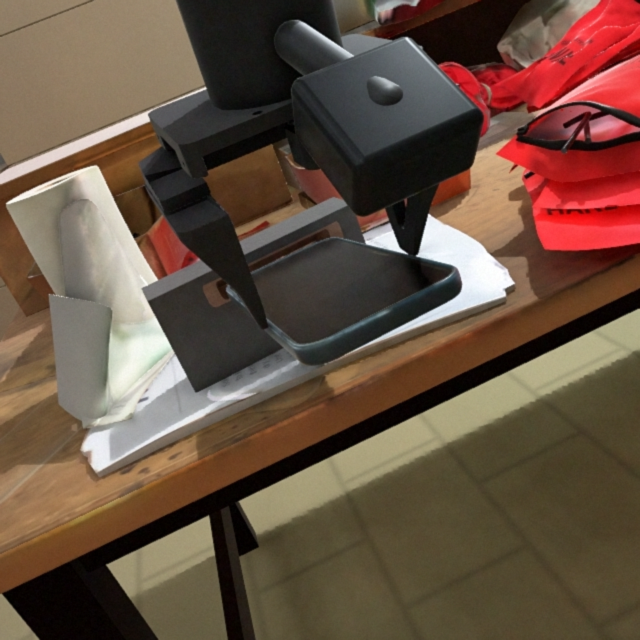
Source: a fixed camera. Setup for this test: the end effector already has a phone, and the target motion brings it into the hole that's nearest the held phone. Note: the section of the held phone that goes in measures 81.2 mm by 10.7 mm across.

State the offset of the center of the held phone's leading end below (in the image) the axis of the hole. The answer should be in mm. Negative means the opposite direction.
-0.2
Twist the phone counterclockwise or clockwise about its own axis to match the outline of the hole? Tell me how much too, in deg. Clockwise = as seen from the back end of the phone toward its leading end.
counterclockwise, 1.1°
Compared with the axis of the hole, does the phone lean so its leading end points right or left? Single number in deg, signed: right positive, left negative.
+1.9
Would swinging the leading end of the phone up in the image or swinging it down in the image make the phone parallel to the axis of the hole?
up
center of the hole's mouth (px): (276, 264)
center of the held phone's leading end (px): (280, 266)
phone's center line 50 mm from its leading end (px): (303, 277)
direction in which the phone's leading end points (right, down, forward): [-0.33, -0.20, 0.92]
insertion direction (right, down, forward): [-0.36, -0.29, 0.89]
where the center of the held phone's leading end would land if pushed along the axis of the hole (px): (276, 263)
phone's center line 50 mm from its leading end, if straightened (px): (306, 284)
